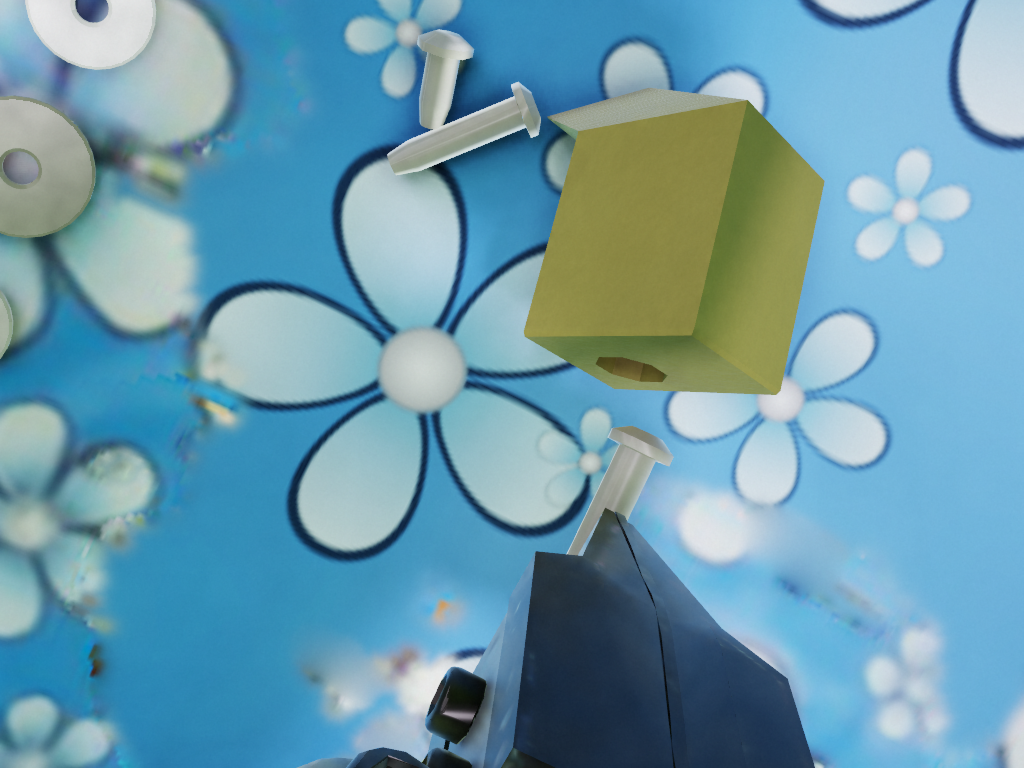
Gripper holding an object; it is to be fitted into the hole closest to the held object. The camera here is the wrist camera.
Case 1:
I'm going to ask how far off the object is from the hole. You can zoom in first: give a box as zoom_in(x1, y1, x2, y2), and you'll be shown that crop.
zoom_in(550, 300, 780, 530)
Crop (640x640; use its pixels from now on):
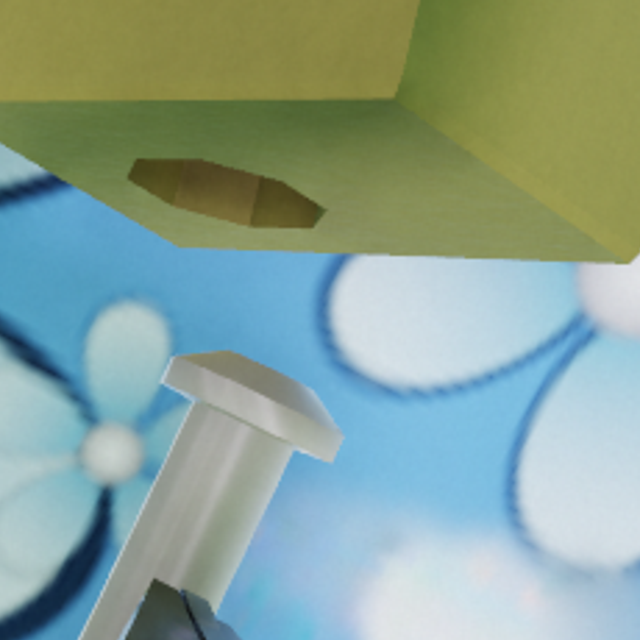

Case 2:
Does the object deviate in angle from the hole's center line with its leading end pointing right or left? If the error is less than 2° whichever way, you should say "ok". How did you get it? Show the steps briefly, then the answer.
Leading end at [269, 369]
10 mm back along its center line: [166, 584]
If it were straight, that would be at [214, 599]
The difference has a component of 49.8 px left
At about 24.18 px/mm, that's 49.8 / 24.18 = 2.1 mm
Its back end leans asin(2.1 / 10) = 12° that way, so its leading end points right
=> Right

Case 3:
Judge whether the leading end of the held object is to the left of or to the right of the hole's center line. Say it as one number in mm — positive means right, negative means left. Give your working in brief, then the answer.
Leading end at [269, 369], hole at [225, 194]
Gap along the axis ≈ 7.3 mm
Pushed straight in, it lands at [308, 208]
Its miss has a component of 83.9 px right
Scale that way ≈ 23.47 px/mm
Offset = 83.9 / 23.47 = 3.6 mm
=> 3.6

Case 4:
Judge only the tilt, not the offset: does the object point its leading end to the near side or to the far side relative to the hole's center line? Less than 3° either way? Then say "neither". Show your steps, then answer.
If it were straight, the object would be seen about 77° from end-on
It's seen about 88° from end-on
Its back end leans 88 - 77 = 11° to the far side, so its leading end points to the near side
=> Near side

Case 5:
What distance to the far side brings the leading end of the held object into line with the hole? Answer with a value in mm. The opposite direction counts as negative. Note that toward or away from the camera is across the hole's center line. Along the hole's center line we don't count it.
0.9

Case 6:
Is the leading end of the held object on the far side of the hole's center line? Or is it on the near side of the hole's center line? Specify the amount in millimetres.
0.9 mm to the near side

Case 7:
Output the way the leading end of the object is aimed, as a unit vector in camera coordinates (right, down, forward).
[0.44, -0.90, 0.03]

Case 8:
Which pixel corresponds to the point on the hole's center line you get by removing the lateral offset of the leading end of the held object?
[186, 354]
